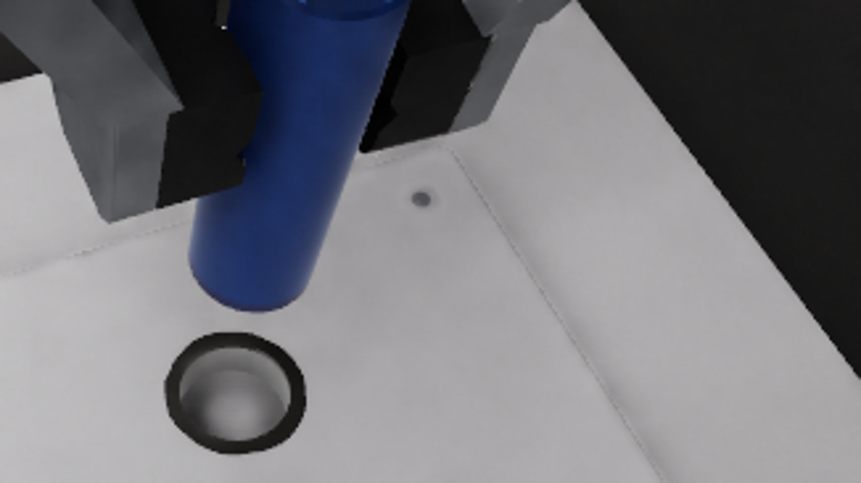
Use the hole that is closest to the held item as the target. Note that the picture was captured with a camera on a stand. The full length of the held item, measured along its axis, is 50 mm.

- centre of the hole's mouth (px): [235, 391]
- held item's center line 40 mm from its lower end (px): [312, 28]
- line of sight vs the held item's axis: 34°
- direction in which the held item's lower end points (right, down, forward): [-0.14, 0.38, 0.91]
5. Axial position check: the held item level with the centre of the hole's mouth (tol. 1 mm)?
no
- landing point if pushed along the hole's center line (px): [235, 390]
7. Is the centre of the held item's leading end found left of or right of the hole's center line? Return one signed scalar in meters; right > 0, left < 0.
0.0000
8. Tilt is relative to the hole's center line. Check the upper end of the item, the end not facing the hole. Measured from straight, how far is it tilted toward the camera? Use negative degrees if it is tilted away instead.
3°
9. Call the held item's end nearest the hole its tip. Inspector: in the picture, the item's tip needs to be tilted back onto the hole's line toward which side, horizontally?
Right
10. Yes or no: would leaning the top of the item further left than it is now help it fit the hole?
yes
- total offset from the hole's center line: 0.0002 m
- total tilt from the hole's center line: 6°
